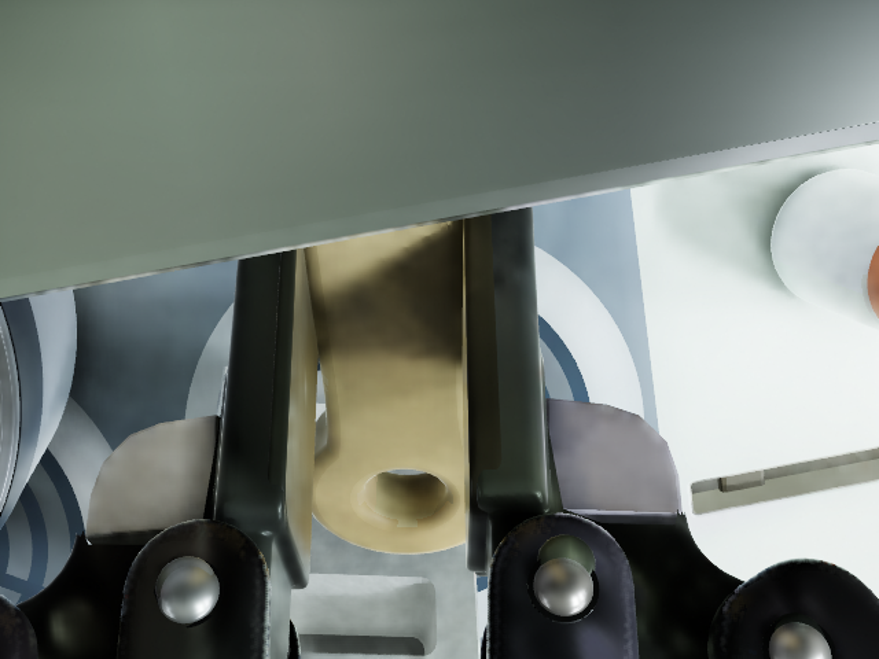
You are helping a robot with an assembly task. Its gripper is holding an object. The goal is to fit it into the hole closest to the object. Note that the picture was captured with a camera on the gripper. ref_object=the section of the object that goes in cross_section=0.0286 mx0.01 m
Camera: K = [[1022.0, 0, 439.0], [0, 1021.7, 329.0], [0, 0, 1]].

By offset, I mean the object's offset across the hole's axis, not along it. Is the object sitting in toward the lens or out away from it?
out
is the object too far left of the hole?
no
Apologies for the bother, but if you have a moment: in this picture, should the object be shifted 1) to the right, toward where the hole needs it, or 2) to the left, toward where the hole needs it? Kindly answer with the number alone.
2
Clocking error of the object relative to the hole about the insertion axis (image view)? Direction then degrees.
CW 2 deg
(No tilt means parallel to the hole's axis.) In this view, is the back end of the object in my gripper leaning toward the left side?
Yes
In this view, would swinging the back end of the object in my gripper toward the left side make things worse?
Yes
